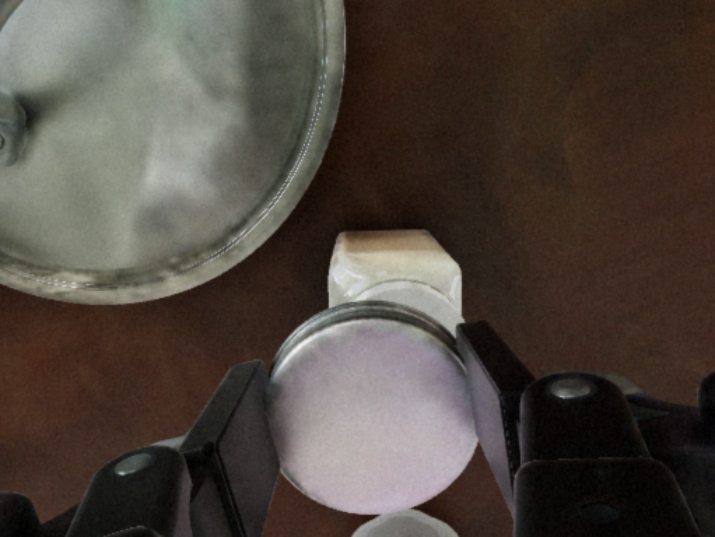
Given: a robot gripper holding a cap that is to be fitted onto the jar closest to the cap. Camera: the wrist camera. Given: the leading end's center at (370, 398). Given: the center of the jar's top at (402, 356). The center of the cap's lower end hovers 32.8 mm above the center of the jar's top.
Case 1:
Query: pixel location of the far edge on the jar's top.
(412, 420)

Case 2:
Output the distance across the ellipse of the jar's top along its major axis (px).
142 px

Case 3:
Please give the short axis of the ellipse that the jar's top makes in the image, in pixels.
131 px

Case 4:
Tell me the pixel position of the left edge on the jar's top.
(332, 367)

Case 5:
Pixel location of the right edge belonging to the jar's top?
(473, 346)

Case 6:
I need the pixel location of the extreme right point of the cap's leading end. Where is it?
(475, 383)

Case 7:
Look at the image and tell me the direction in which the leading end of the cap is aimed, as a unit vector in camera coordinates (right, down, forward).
[0.02, -0.26, 0.96]

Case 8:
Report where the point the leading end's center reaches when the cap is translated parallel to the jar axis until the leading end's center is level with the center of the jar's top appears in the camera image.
(366, 345)

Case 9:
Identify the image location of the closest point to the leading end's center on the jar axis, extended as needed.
(416, 412)

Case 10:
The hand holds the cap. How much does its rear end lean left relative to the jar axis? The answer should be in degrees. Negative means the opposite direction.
1.2

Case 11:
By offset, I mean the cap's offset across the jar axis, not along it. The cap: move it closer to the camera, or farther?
Farther

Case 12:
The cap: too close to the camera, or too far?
Too close

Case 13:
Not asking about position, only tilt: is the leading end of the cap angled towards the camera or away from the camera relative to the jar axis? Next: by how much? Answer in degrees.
towards, 0.9°
